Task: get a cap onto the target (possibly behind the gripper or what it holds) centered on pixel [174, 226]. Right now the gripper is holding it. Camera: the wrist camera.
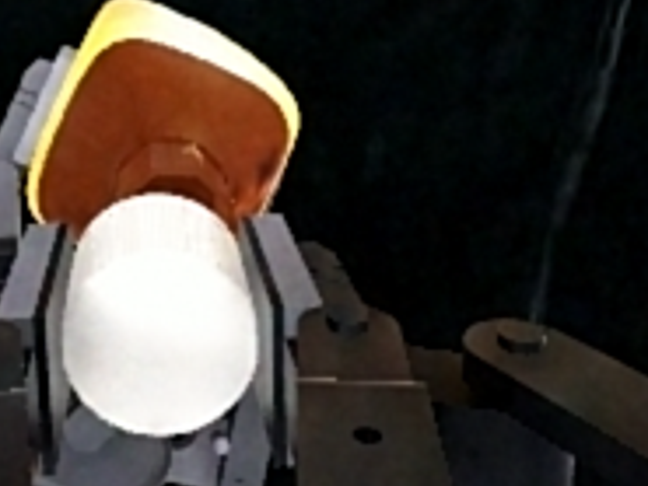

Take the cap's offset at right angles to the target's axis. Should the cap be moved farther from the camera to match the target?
No
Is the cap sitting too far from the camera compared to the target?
Yes
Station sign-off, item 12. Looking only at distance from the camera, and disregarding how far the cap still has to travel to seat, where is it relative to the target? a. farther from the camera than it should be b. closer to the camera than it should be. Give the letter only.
a
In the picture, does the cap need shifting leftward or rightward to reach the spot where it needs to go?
It needs shifting rightward.
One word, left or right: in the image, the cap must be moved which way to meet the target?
right
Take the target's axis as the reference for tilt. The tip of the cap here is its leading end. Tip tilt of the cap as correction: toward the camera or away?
As correction, the tip should be tilted 3.9° away from the camera.
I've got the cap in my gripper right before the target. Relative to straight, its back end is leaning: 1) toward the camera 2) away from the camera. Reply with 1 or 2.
2
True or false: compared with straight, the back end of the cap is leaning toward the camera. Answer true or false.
false
